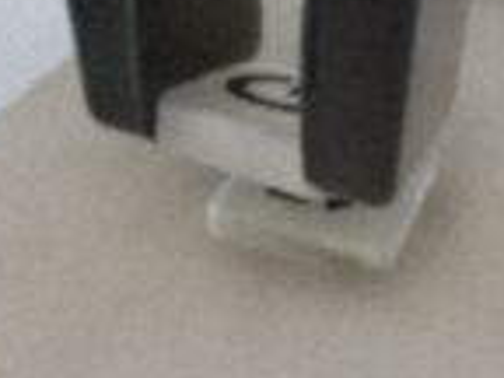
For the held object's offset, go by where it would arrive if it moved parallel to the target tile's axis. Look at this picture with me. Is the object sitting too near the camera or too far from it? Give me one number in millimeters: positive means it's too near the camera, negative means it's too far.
+2.7 mm
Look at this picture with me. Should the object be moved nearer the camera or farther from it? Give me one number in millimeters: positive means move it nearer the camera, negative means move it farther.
-2.7 mm
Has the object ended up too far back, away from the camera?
No
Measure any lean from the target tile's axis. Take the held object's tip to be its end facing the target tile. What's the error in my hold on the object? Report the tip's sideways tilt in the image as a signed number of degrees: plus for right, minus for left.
-9°
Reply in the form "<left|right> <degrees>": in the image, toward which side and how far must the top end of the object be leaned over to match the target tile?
left 9
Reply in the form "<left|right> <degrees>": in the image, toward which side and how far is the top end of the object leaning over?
right 9
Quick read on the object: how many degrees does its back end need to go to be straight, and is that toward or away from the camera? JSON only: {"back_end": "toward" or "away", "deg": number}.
{"back_end": "toward", "deg": 16}
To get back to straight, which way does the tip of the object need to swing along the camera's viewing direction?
Away from the camera
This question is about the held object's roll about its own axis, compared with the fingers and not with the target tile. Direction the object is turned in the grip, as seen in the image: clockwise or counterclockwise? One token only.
clockwise
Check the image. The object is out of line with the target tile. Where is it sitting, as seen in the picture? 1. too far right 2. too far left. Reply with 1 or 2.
2
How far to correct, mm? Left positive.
-4.6 mm
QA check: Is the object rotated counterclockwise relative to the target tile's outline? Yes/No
No
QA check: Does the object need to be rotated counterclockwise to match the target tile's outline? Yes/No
Yes
